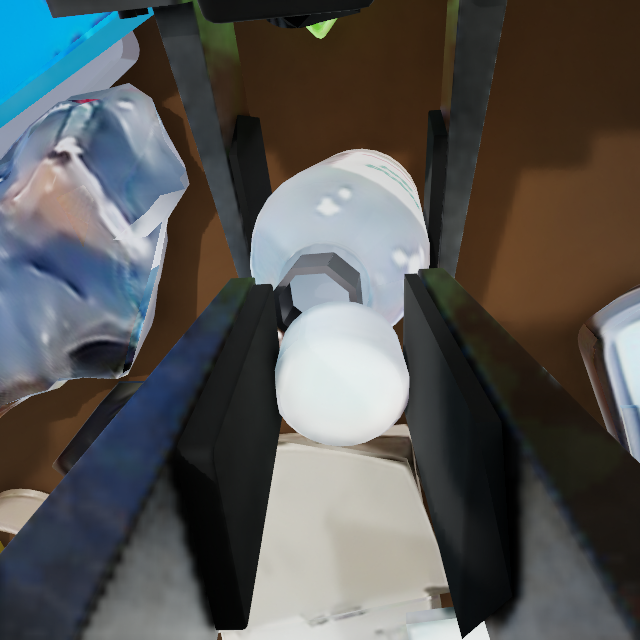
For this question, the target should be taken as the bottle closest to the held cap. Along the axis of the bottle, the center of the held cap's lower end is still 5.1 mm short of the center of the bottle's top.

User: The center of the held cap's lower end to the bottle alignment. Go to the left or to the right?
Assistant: left
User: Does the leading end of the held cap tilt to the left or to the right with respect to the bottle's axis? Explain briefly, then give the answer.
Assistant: Leading end at (340, 357)
10 mm back along its center line: (340, 386)
If it were straight, that would be at (332, 387)
The difference has a component of 7.2 px to the right
At about 6.22 px/mm, that's 7.2 / 6.22 = 1.2 mm
Its rear end leans asin(1.2 / 10) = 7° that way, so its leading end points to the left
Answer: left
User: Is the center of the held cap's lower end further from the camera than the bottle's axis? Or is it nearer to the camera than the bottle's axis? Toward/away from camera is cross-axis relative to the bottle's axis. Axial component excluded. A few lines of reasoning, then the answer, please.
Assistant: Leading end at (340, 357), bottle at (314, 308)
Gap along the axis ≈ 5.1 mm
Pushed straight on, it lands at (343, 344)
Its miss has a component of 25.1 px further from the camera
Scale that way ≈ 4.74 px/mm
Offset = 25.1 / 4.74 = 5.3 mm
Answer: further
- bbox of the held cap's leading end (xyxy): [280, 301, 400, 408]
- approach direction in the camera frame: [0.16, -0.40, 0.90]
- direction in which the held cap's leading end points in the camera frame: [0.03, -0.39, 0.92]
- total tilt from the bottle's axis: 7°
